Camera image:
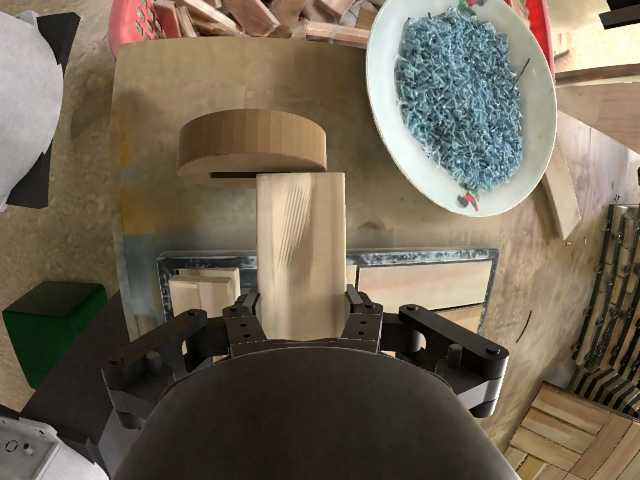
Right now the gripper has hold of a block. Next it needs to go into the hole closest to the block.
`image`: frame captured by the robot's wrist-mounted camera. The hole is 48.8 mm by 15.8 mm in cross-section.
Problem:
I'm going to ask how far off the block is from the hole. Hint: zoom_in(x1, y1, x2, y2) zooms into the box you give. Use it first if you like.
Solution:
zoom_in(170, 110, 470, 410)
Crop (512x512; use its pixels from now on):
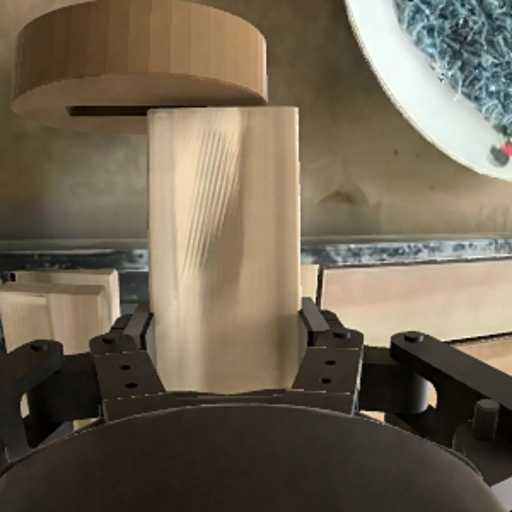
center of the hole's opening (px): (138, 111)
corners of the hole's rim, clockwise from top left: (64, 106), (213, 106), (207, 116), (70, 116)
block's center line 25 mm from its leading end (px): (223, 188)
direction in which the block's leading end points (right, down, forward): [-0.02, -1.00, -0.01]
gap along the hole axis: 2.5 mm
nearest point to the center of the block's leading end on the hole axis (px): (138, 118)
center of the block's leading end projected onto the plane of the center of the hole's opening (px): (222, 103)
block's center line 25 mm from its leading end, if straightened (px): (223, 188)

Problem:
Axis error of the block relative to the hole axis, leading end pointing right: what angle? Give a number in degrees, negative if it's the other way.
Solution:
0

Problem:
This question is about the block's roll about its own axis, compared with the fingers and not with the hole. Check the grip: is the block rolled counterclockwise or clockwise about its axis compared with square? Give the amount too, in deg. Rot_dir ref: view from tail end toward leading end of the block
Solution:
1° counterclockwise

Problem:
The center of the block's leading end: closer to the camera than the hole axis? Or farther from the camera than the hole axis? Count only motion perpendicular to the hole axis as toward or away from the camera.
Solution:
closer

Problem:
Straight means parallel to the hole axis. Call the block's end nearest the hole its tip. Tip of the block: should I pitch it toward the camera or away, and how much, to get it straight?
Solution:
Away, 2°

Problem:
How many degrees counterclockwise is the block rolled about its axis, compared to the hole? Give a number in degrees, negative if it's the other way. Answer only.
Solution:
10

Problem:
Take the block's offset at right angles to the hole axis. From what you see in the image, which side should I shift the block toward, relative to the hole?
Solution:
The left

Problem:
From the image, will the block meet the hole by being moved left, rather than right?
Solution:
Yes
